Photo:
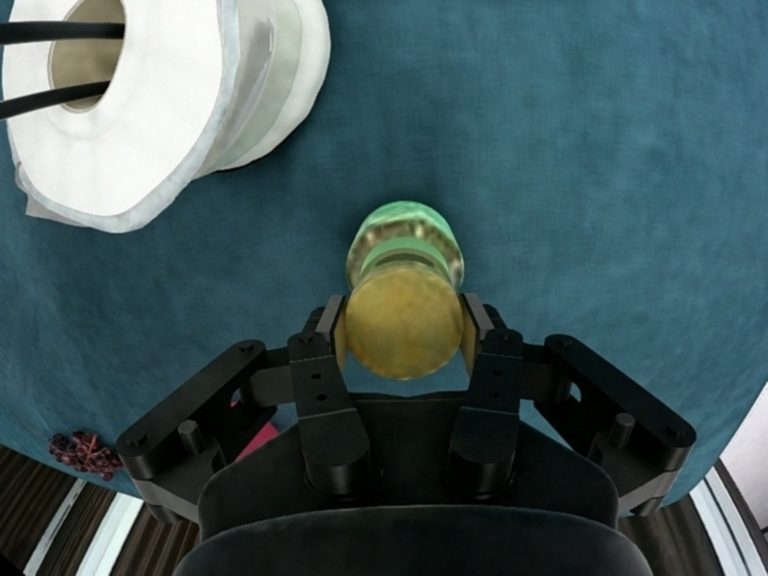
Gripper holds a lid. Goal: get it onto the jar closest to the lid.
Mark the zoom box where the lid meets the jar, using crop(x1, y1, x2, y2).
crop(250, 220, 450, 420)
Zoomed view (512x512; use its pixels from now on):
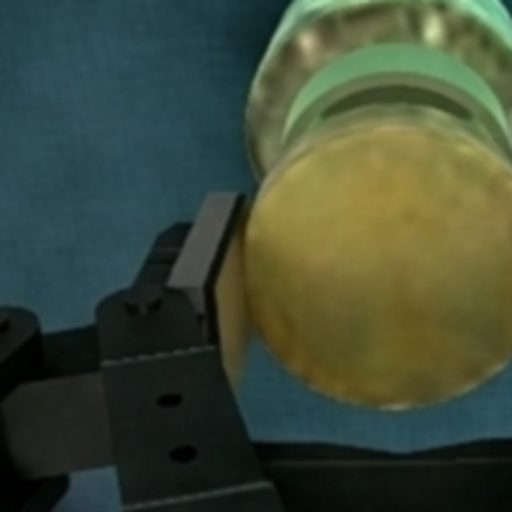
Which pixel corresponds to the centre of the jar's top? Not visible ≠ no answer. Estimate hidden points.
[396, 182]
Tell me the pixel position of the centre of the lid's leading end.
[393, 241]
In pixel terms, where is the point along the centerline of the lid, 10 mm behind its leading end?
[393, 265]
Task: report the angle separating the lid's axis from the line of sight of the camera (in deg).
22 degrees
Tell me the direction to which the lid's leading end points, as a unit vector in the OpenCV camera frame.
[0.04, -0.31, 0.95]
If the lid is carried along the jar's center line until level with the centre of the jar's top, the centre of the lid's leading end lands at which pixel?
[393, 199]
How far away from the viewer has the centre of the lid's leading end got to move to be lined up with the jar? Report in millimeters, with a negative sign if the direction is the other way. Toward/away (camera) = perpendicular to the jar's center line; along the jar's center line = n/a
-3
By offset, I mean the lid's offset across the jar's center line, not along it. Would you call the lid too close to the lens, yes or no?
No
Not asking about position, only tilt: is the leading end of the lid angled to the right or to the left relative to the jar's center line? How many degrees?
Left, 1 degree
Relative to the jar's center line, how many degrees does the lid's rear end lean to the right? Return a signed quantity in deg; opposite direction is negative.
+1
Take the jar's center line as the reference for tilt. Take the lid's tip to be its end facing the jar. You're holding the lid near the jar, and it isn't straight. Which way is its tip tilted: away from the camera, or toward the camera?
away
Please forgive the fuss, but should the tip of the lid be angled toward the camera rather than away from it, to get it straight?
Yes
